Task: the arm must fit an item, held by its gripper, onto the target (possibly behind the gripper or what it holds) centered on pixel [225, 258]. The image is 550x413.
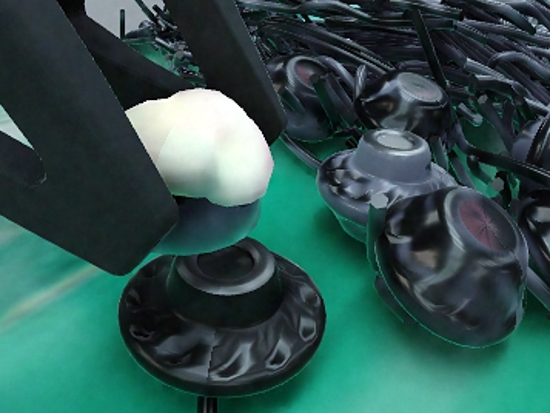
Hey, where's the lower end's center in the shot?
[182, 207]
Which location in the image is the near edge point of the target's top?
[226, 293]
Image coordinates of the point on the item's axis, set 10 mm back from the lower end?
[180, 149]
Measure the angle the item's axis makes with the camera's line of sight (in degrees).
58
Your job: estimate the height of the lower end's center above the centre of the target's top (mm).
13
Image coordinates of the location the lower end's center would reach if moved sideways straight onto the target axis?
[228, 194]
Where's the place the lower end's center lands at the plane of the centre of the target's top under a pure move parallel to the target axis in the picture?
[182, 272]
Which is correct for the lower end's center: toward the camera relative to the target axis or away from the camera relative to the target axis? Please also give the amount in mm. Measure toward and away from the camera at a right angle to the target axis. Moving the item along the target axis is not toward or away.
4 mm toward
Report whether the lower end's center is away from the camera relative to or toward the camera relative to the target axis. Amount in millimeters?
4 mm toward
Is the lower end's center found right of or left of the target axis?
Left
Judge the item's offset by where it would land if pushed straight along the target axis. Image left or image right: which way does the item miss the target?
Image left
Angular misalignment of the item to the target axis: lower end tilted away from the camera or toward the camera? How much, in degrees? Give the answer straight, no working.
1 degree toward
